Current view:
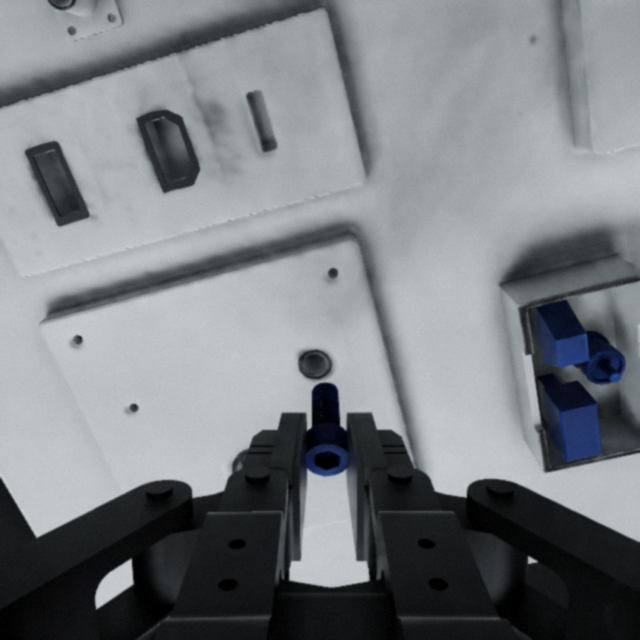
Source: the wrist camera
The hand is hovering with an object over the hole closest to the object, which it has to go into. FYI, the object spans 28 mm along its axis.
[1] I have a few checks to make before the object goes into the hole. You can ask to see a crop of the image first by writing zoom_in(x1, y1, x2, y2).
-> zoom_in(260, 320, 410, 470)
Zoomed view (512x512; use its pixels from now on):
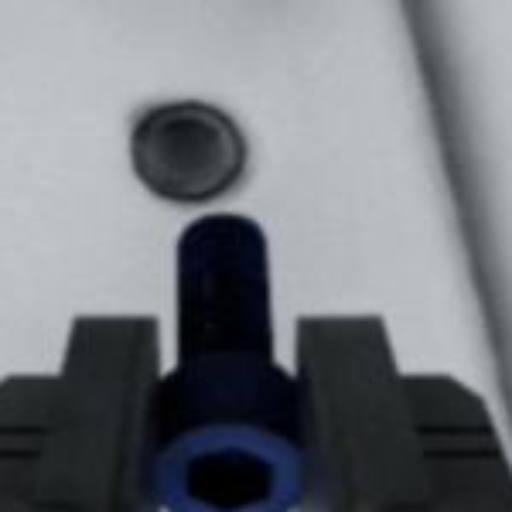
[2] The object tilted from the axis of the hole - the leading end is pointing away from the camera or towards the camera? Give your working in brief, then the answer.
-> If it were straight, the object would be seen about 29° from end-on
It's seen about 41° from end-on
Its rear end leans 41 - 29 = 12° away from the camera, so its leading end points towards the camera
=> towards
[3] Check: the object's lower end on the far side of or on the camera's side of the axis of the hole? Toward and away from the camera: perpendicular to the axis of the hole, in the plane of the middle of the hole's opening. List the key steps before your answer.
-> Leading end at (221, 243), hole at (187, 152)
Gap along the axis ≈ 22.0 mm
Pushed straight in, it lands at (220, 135)
Its miss has a component of 17.3 px towards the camera
Scale that way ≈ 8.87 px/mm
Offset = 17.3 / 8.87 = 2.0 mm
=> camera's side
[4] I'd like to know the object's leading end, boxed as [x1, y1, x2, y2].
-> [176, 208, 266, 277]
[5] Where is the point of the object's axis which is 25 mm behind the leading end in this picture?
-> (228, 451)
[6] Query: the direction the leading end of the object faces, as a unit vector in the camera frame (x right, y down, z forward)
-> [-0.02, -0.56, 0.83]
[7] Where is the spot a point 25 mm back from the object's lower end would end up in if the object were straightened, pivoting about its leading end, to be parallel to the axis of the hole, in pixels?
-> (223, 401)
